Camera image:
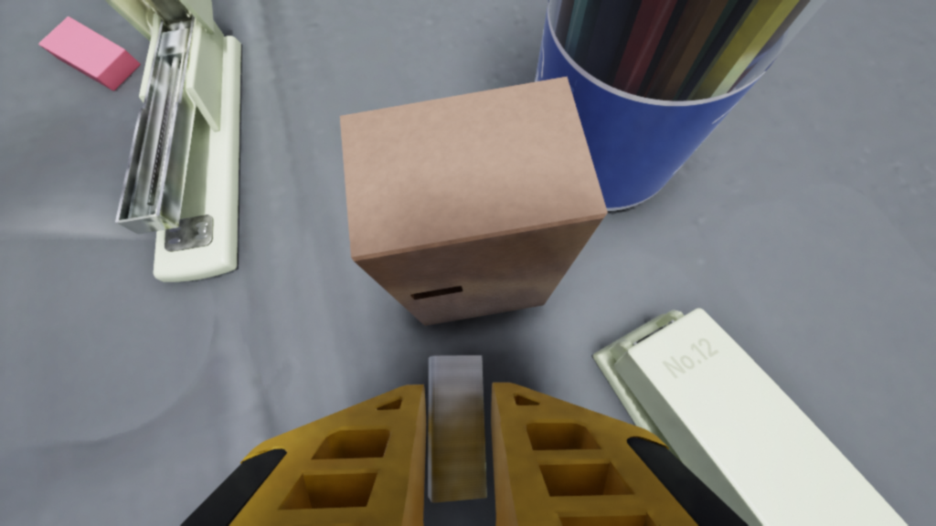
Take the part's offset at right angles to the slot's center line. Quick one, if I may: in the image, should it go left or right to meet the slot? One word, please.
left
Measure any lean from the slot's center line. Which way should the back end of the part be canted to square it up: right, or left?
It should be canted right.
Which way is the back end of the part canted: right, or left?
It's canted left.
